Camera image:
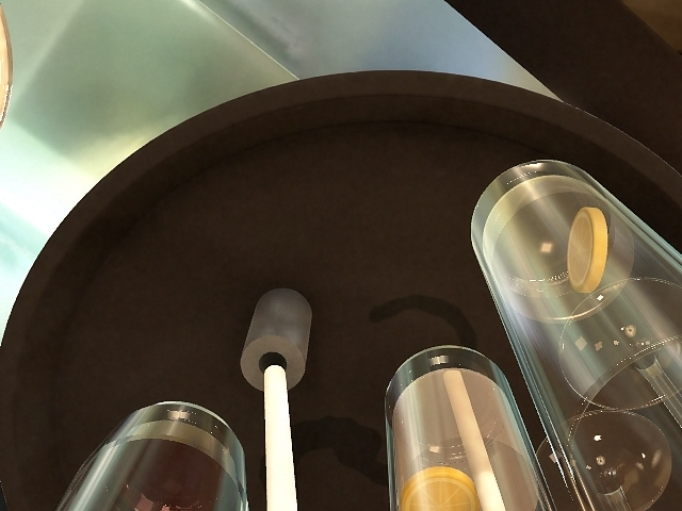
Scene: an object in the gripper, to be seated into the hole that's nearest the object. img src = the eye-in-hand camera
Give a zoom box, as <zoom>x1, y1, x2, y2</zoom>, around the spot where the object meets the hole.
<zoom>220, 310, 330, 420</zoom>
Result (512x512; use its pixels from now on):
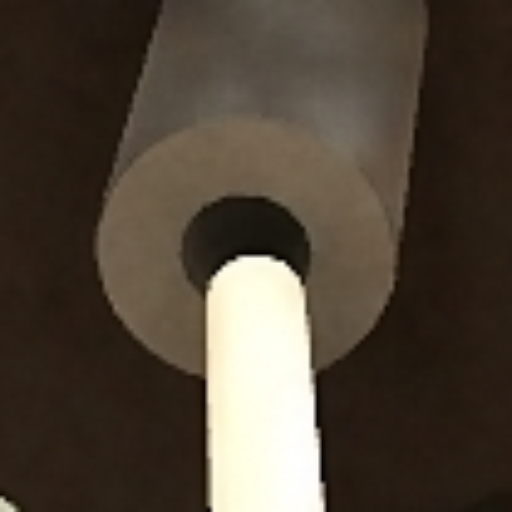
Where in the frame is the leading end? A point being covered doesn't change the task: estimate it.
[255, 300]
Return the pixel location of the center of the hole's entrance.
[245, 254]
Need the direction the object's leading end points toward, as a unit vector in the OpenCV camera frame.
[-0.10, -0.26, 0.96]
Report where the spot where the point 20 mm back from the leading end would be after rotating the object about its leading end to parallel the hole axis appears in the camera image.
[230, 425]
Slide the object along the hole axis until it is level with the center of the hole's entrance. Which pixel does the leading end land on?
[264, 253]
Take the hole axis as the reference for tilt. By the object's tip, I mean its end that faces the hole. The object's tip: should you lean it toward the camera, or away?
toward
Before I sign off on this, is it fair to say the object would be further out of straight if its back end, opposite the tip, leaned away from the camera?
No
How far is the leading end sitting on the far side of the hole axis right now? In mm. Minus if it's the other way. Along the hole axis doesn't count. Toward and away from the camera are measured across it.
0
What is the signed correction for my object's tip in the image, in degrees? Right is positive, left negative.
6°
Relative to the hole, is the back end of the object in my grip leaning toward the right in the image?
Yes
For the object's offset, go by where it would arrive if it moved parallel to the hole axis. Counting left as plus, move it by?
2 mm
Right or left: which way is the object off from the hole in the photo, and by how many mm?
Right, 2 mm
